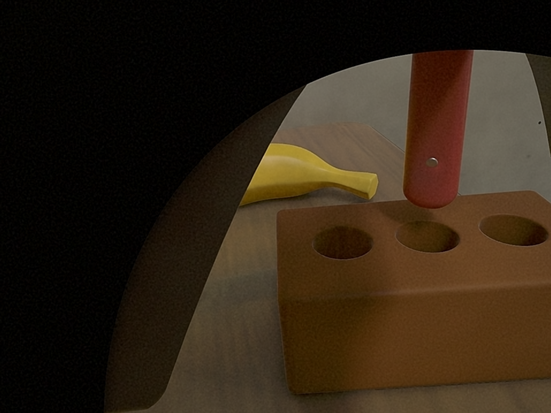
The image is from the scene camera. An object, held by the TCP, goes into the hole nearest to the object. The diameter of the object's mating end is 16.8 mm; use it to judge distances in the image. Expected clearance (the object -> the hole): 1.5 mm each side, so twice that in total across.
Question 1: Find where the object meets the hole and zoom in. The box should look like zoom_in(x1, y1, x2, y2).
zoom_in(231, 30, 551, 350)
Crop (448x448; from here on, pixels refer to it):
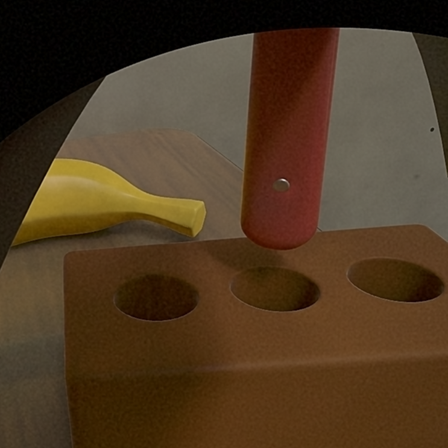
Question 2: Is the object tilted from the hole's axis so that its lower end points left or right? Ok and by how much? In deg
Left, 0.5 degrees
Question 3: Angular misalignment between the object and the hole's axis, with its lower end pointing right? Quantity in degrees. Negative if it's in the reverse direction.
-0.5
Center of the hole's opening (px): [273, 287]
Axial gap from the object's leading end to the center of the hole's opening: 10 mm
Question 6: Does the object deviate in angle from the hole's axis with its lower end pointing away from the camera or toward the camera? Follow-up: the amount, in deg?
Away, 5.9 degrees
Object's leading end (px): [276, 241]
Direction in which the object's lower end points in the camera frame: [0.12, 0.83, 0.55]
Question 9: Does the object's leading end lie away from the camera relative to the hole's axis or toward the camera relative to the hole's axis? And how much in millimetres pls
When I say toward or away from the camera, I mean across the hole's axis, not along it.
Away, 5 mm
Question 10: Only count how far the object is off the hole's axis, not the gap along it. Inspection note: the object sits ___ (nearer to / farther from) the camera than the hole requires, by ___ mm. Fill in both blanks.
Farther from, 5 mm
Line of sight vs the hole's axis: 58.3 degrees
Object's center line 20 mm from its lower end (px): [283, 164]
